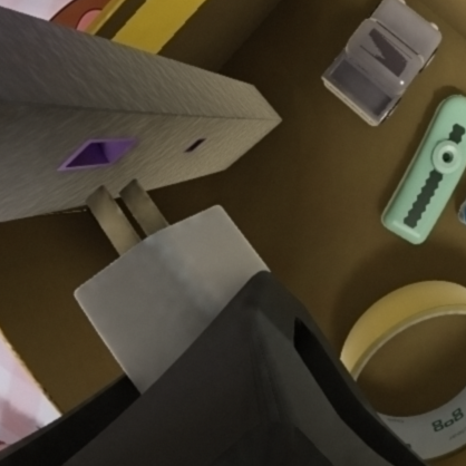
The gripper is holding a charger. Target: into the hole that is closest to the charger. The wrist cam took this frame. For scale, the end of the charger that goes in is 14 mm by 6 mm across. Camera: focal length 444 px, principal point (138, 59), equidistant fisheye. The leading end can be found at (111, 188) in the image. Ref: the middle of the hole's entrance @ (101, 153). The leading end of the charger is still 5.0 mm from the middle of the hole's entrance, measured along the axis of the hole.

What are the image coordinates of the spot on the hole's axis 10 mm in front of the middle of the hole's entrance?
(127, 193)

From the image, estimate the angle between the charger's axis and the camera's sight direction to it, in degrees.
75

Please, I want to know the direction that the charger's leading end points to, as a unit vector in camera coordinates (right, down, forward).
[-0.55, -0.71, 0.44]

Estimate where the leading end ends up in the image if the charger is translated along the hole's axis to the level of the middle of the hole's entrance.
(99, 171)

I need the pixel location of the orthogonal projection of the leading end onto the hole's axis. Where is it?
(114, 173)

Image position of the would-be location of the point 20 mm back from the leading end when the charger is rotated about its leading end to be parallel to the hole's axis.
(161, 262)

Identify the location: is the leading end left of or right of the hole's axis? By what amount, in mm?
2.3 mm left

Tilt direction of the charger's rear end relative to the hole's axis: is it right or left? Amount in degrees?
0°

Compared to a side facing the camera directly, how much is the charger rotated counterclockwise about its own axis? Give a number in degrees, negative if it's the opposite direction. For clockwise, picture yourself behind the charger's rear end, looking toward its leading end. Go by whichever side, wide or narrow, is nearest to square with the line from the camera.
34

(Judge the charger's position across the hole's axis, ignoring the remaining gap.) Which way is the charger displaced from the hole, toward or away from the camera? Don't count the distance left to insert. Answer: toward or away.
away

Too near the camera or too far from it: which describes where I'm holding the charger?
Too far from it.
